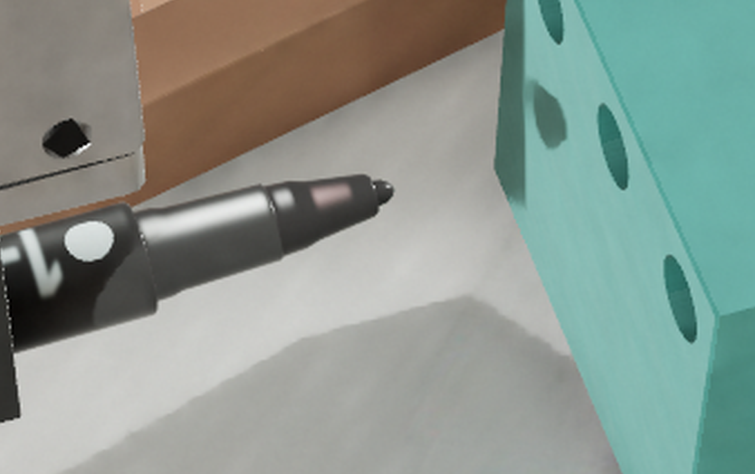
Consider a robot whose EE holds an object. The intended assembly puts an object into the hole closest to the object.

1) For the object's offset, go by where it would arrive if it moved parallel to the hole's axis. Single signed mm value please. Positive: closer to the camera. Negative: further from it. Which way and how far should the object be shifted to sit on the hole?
1.9
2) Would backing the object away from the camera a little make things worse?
Yes
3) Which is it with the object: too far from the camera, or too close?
Too far from the camera, 1.9 mm.
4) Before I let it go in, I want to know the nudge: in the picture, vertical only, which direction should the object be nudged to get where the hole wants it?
Down
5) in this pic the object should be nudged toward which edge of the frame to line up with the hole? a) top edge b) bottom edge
b
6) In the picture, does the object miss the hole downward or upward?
It misses upward in the picture.
